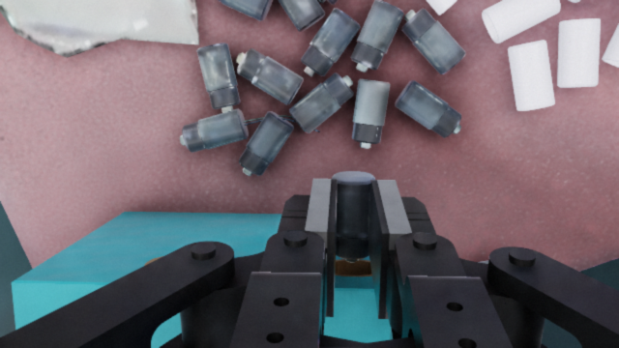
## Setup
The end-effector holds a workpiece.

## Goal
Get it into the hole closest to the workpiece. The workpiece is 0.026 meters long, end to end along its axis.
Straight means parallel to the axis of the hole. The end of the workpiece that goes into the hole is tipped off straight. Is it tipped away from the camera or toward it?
away

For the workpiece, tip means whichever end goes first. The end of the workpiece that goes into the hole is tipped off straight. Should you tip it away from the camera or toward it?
toward

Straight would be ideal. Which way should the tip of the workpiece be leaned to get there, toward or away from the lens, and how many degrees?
Toward the lens, 9°
